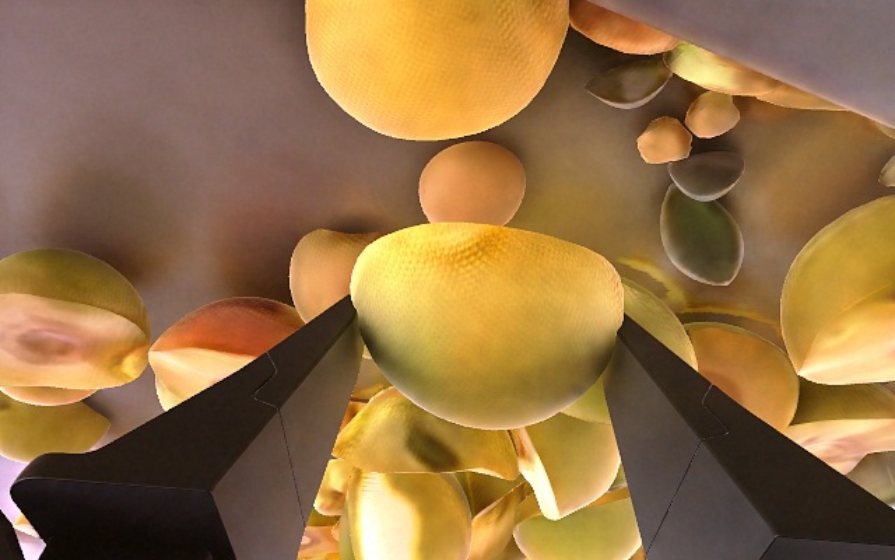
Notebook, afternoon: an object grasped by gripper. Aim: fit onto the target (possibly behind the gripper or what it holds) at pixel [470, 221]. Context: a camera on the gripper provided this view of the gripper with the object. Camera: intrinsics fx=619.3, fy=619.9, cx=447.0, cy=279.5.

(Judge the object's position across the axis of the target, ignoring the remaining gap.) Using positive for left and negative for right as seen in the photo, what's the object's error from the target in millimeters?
-4 mm

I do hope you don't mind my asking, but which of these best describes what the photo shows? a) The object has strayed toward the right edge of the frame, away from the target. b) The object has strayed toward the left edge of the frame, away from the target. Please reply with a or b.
a

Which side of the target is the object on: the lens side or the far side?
the lens side

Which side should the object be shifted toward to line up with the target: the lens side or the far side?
the far side

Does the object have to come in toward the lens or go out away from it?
out

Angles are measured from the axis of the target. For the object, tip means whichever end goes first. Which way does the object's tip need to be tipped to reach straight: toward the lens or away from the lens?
Away from the lens, by 4°.
